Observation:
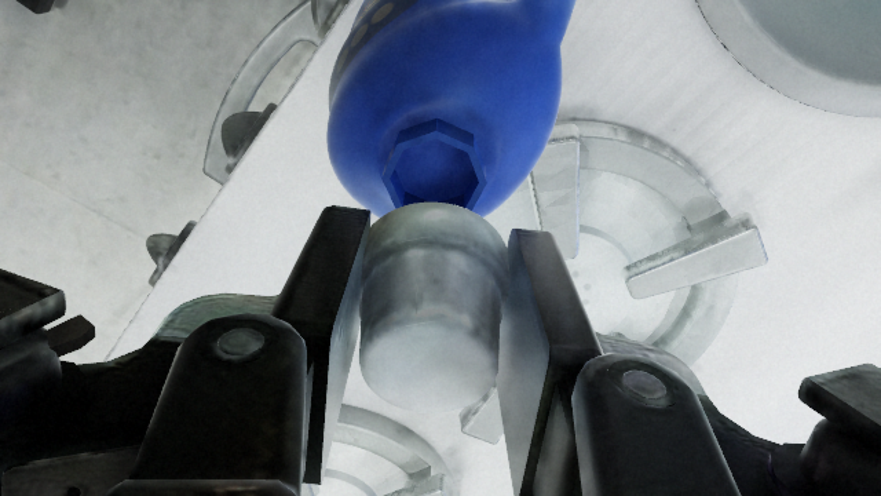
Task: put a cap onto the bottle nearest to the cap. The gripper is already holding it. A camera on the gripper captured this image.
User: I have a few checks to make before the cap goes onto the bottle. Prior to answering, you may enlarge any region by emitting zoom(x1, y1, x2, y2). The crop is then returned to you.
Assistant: zoom(250, 60, 640, 450)
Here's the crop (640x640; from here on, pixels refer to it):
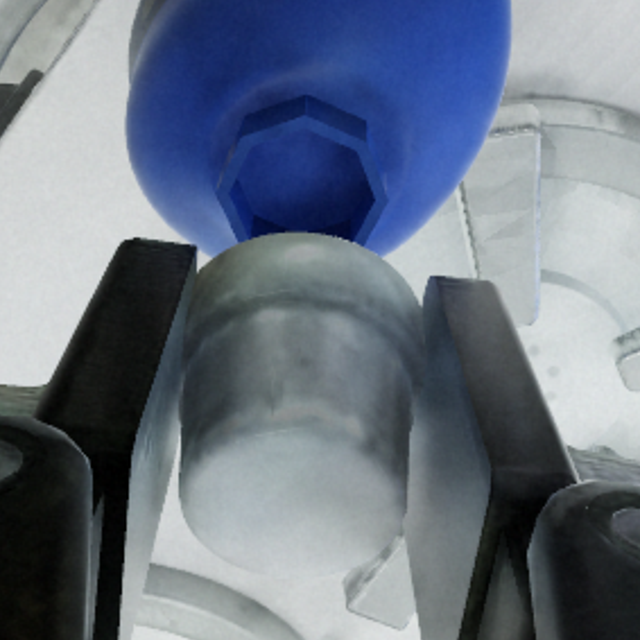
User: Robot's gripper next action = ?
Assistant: Swing the cap's back end 4.8° toward the viewer, pivoting on its leading end. Shift the cap 1 mm to the left and 4 mm toward the viewer. Then guide it straight on.
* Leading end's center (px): (299, 333)
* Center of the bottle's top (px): (301, 197)
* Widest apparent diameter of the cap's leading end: 250 px
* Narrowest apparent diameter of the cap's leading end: 197 px
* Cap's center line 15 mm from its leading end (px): (296, 437)
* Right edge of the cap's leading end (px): (424, 340)
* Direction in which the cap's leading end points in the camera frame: [0.01, -0.59, 0.81]
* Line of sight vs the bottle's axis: 26.0°
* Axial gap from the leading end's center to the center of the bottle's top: 23 mm
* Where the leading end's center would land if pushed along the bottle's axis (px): (306, 227)
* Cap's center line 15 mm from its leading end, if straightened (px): (294, 426)
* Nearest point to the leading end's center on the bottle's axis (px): (294, 300)
